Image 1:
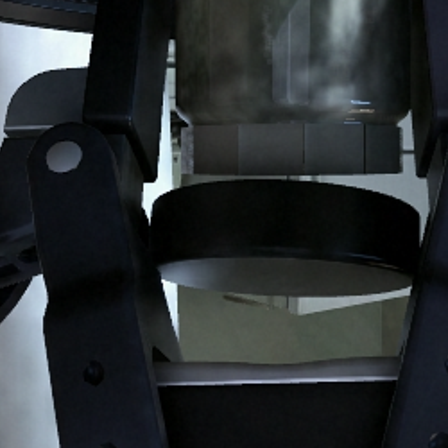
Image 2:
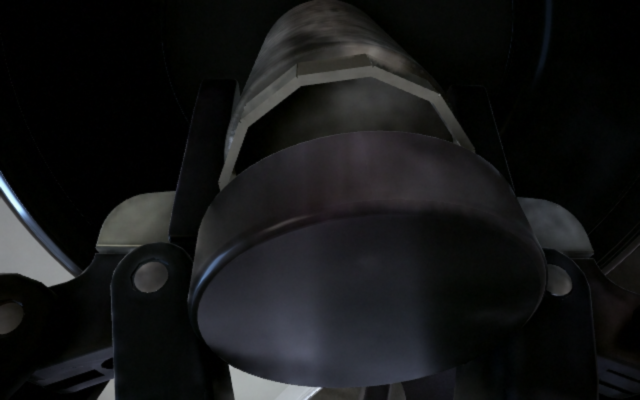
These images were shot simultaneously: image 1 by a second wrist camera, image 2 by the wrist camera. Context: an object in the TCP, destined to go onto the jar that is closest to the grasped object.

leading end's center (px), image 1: (287, 214)
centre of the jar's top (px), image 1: (293, 172)
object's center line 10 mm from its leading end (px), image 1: (284, 273)
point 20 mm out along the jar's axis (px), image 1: (294, 286)
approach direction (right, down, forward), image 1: [0.00, -1.00, -0.04]
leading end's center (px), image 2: (357, 253)
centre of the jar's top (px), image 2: (348, 196)
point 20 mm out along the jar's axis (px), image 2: (364, 281)
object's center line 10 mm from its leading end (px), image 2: (366, 316)
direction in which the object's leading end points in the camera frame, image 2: [-0.06, -0.73, 0.68]
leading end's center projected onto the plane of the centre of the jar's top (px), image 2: (352, 227)
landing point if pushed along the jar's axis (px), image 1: (287, 173)
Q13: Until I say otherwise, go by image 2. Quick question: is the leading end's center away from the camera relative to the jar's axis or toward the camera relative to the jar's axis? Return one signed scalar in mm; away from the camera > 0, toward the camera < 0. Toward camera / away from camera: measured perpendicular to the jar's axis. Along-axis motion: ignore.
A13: 5.6
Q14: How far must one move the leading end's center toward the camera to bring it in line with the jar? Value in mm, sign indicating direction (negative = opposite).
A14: 5.6
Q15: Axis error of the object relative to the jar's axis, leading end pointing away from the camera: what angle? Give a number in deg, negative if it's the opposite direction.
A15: -18
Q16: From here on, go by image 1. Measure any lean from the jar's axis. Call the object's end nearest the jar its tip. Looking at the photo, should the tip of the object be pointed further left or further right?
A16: It should be pointed further left.
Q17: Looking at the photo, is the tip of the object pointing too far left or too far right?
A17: It's pointing too far right.
